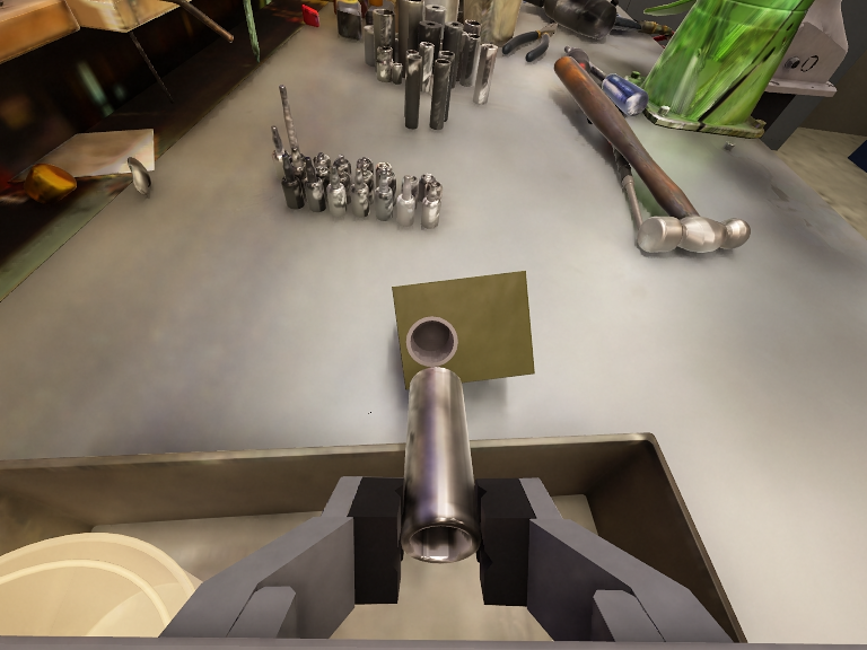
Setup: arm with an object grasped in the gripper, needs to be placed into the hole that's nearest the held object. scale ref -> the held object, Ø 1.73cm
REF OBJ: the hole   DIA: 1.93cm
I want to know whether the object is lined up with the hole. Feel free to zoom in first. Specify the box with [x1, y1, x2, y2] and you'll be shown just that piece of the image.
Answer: [270, 290, 590, 610]
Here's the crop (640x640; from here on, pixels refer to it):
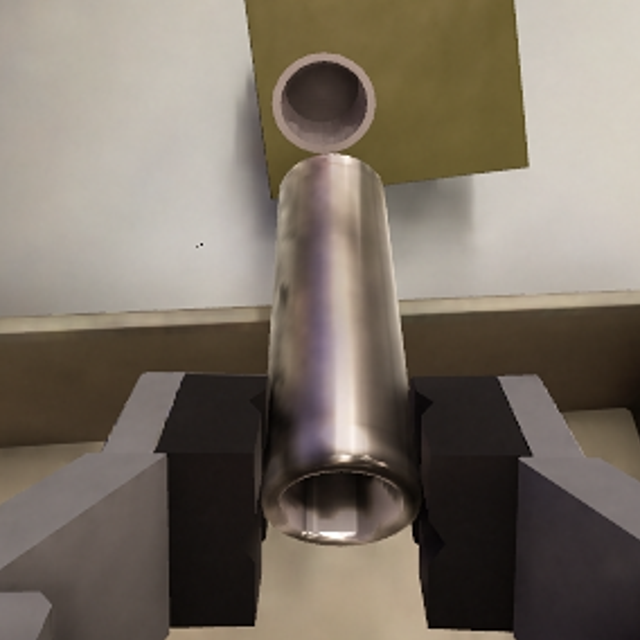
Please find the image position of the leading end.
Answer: x=331, y=191
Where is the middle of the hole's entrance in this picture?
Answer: x=324, y=103
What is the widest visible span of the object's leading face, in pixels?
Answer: 105 px
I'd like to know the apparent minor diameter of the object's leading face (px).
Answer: 78 px
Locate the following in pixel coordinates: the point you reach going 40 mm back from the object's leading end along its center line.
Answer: x=338, y=421
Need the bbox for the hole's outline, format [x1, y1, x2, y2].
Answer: [280, 60, 367, 145]
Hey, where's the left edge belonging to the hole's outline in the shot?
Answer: x=280, y=103
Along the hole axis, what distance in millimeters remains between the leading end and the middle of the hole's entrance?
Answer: Can't tell exactly from nearly end-on: probably 34 to 51 mm. A side view would help.
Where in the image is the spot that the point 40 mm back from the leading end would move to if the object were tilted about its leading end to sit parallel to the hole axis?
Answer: x=343, y=298
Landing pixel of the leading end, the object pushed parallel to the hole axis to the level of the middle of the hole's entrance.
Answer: x=325, y=138
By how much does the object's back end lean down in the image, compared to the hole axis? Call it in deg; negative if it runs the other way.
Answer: +25
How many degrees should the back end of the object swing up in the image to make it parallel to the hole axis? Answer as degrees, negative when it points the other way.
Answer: +25
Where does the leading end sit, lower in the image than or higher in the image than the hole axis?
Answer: lower
